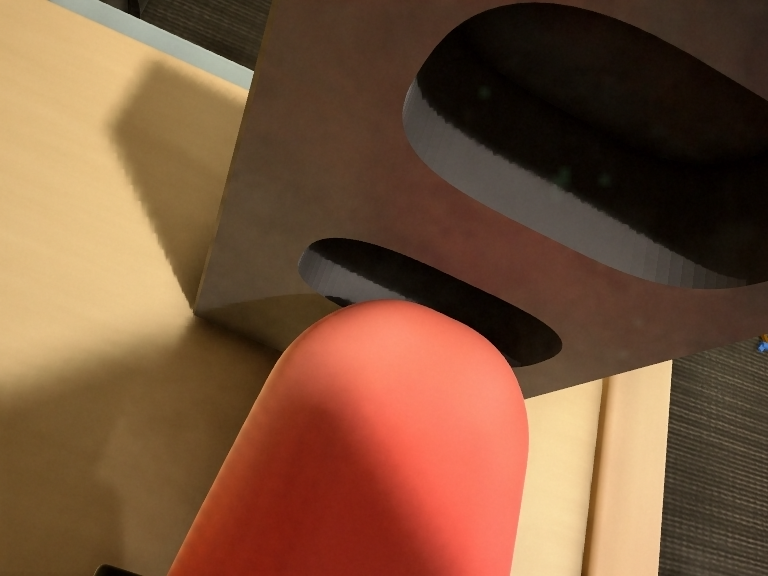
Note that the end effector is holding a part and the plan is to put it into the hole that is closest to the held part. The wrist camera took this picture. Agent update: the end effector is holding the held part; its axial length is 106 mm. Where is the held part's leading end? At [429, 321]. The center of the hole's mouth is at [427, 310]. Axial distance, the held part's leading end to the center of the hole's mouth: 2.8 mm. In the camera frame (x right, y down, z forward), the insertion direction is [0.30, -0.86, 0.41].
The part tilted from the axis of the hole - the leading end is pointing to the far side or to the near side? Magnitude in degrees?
Near side, 1°
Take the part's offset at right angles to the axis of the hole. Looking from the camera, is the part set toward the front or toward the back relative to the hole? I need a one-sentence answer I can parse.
It is set toward the front.
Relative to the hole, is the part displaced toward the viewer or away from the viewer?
Toward the viewer
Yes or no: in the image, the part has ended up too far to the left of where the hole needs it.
No
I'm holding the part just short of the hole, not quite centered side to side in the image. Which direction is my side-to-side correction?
Leftward.
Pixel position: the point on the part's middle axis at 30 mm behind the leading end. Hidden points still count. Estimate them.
[357, 544]
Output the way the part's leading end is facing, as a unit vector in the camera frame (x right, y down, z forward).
[0.31, -0.86, 0.40]
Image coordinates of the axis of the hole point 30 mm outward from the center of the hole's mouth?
[362, 521]
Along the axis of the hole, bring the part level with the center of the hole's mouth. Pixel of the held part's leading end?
[435, 303]
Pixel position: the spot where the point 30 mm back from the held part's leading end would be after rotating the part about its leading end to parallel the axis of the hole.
[361, 545]
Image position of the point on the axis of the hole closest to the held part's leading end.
[421, 327]
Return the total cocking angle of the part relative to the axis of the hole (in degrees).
1°
